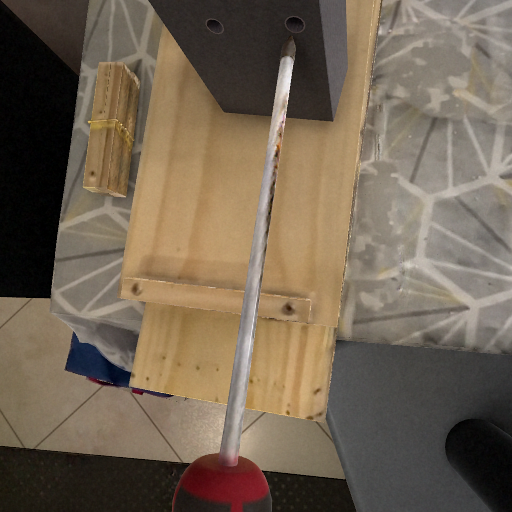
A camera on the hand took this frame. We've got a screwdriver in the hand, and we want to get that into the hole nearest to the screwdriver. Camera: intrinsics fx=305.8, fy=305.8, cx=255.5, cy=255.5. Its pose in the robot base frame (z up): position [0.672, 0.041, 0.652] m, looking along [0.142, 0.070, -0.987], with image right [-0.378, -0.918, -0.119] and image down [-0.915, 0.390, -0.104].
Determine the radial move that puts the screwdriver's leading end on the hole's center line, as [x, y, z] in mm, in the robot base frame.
[-0.7, -0.9, 3.5]
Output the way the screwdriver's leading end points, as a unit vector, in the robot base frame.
[0.86, -0.45, -0.22]
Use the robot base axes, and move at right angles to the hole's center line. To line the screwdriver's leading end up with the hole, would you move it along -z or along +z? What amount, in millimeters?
+z, 3 mm
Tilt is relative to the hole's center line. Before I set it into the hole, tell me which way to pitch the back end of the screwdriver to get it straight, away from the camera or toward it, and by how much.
Away from the camera by 15°
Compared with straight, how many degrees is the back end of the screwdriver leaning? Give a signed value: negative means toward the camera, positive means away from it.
-15°
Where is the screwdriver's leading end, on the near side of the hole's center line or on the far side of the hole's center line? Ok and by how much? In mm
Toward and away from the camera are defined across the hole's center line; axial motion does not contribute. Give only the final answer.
far side, 4 mm
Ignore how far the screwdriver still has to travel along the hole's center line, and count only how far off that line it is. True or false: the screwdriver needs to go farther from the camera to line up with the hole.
False
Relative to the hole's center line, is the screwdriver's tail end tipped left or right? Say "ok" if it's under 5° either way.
right
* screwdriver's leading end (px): (290, 37)
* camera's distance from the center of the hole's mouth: 14.6 cm
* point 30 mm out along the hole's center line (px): (274, 97)
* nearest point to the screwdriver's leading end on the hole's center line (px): (293, 30)
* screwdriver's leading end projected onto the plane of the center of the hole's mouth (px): (291, 31)
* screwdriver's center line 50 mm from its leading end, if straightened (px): (256, 157)
